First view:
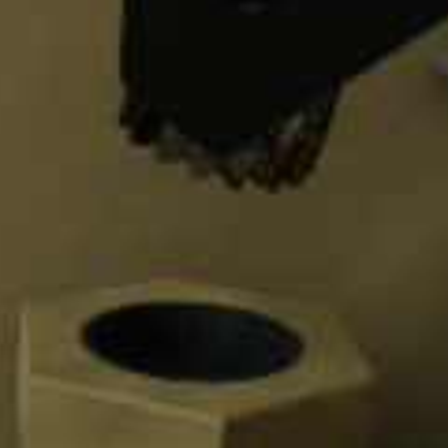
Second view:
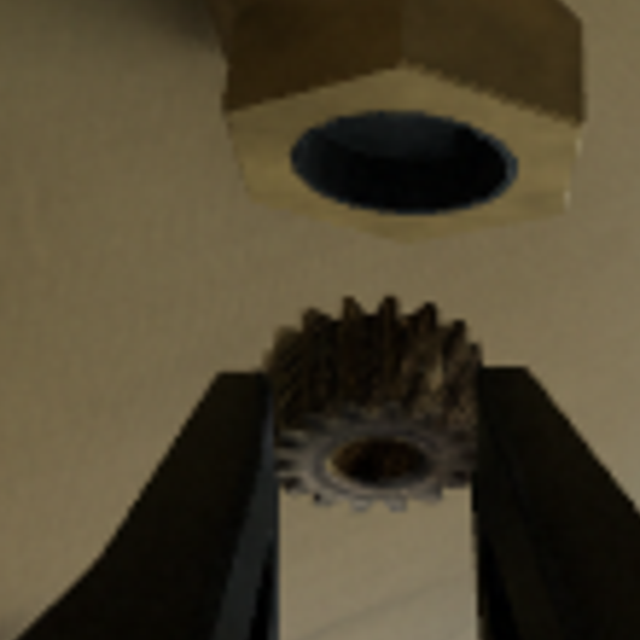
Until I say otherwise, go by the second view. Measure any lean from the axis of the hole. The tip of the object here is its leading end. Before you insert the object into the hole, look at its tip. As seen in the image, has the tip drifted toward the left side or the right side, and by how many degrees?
The left side, 5 degrees
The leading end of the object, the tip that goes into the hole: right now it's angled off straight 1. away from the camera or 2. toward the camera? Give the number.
1
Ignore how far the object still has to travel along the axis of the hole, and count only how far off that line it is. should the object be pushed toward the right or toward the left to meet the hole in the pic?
toward the right
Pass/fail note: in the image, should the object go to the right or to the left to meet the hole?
To the right
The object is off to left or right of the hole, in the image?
Left
